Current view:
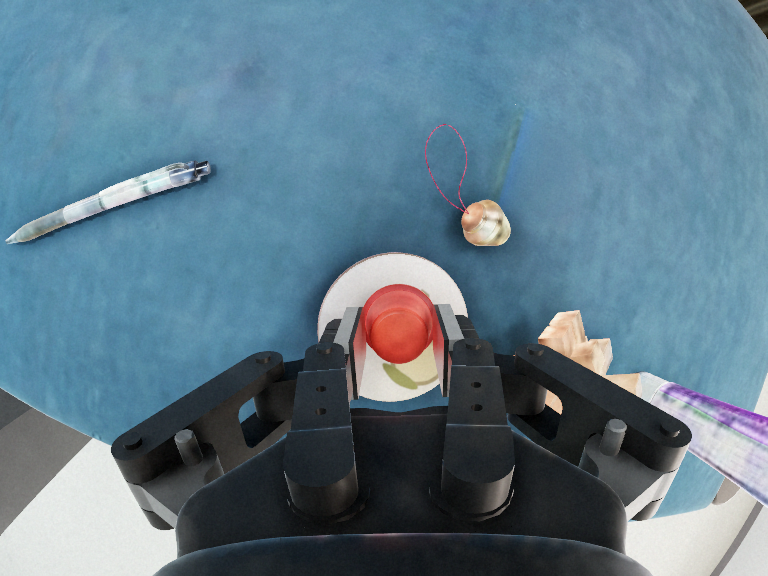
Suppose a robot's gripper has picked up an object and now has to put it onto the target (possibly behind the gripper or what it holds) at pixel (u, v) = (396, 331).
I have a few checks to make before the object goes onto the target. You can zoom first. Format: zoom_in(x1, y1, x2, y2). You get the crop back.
zoom_in(240, 200, 560, 520)
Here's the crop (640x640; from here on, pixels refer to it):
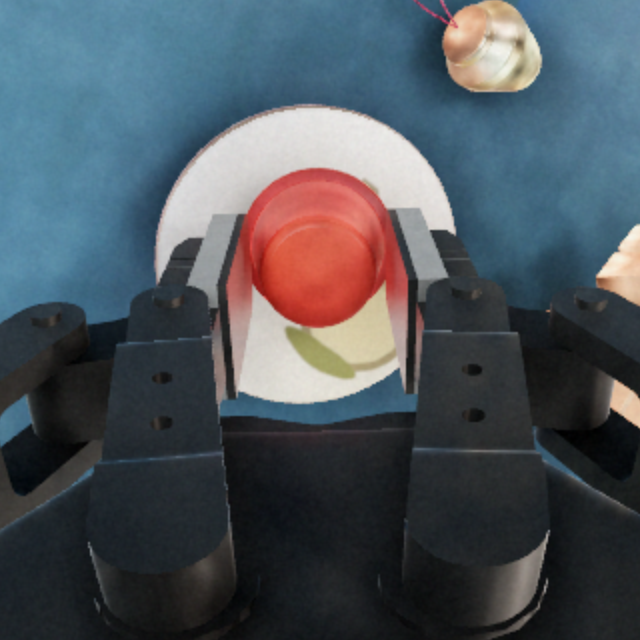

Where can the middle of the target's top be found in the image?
(312, 262)

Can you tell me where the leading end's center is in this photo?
(317, 243)

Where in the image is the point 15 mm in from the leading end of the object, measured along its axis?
(317, 259)

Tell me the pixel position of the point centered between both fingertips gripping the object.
(317, 267)

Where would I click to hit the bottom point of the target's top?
(311, 404)

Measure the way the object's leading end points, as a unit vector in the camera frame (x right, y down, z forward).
[0.04, -0.14, 0.99]

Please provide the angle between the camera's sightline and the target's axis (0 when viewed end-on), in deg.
18

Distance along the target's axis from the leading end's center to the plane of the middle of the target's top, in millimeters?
7 mm

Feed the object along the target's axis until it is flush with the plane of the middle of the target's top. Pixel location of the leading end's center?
(311, 236)

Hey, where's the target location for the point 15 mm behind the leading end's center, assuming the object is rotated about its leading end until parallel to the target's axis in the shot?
(332, 258)

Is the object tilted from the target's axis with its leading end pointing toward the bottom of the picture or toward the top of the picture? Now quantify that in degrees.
0°

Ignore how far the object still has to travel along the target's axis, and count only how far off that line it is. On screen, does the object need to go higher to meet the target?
No

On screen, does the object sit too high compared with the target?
Yes

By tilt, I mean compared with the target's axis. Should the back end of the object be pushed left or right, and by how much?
Right, 11°
